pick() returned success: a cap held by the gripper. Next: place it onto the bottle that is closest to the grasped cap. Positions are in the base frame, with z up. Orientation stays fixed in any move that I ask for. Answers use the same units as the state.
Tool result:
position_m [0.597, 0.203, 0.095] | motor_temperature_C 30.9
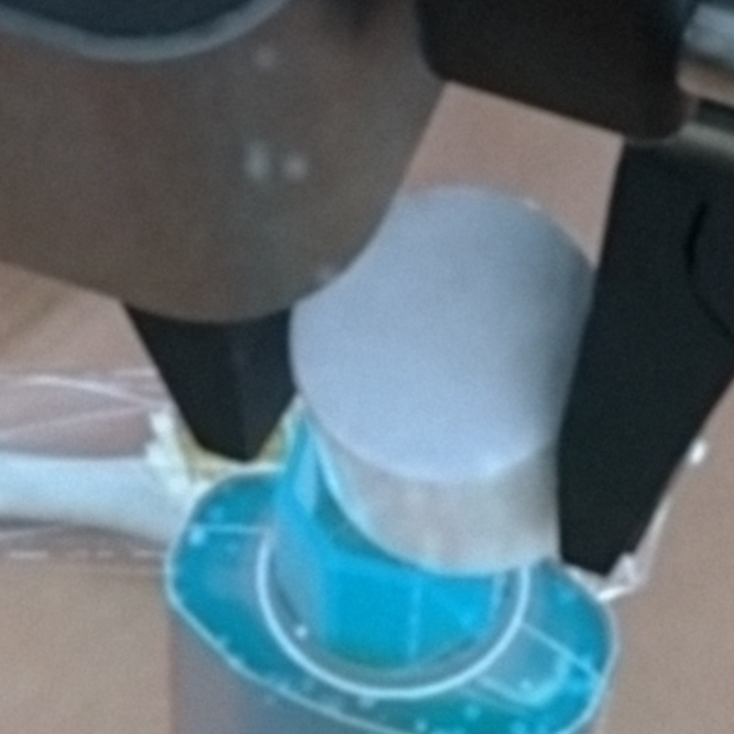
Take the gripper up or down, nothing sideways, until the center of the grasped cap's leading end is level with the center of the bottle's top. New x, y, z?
[0.597, 0.203, 0.089]

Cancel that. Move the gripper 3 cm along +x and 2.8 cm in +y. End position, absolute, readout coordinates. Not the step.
[0.627, 0.231, 0.095]

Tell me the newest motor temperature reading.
30.9 C
